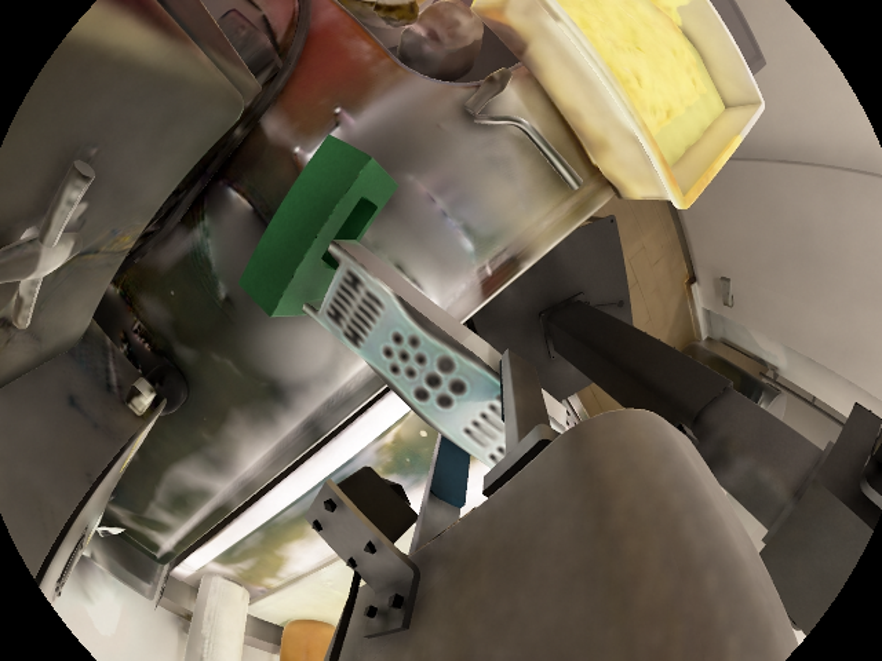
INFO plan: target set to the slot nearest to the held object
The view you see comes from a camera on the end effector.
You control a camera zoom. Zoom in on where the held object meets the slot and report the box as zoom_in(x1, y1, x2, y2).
zoom_in(170, 90, 550, 470)
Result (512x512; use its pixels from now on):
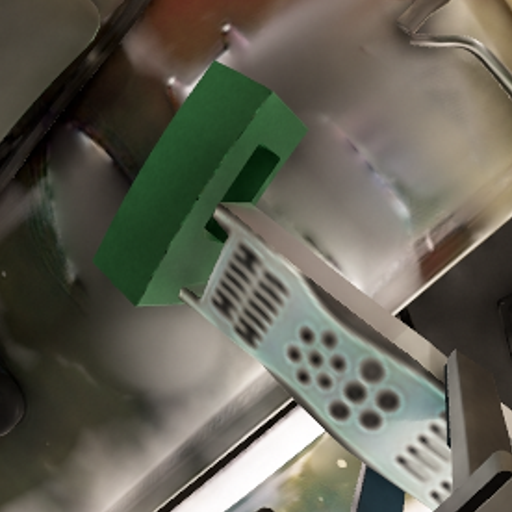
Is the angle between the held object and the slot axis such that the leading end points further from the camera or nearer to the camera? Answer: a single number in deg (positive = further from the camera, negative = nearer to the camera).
0.4
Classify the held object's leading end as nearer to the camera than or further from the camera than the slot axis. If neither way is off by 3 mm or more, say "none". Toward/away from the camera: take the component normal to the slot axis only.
Nearer
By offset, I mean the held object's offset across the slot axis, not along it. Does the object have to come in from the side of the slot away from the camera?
No
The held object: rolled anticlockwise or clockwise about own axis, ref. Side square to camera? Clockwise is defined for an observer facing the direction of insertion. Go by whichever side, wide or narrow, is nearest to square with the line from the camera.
Anticlockwise
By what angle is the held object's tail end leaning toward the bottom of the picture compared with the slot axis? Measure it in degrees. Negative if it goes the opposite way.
1.2
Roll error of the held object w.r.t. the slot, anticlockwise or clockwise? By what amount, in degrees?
Anticlockwise, 14.5 deg
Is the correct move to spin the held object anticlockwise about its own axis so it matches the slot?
No
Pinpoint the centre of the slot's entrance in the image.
[240, 195]
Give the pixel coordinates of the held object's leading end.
[211, 249]
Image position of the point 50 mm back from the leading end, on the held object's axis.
[285, 313]
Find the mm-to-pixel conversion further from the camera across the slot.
1.0
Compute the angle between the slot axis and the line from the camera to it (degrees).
60.1 deg
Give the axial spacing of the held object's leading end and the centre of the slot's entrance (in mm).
9.8 mm
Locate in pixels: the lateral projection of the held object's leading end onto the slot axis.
[253, 205]
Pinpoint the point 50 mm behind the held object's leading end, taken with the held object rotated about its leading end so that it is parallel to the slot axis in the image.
[286, 311]
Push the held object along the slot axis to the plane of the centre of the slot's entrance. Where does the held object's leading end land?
[198, 239]
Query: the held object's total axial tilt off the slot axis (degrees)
1.2 deg
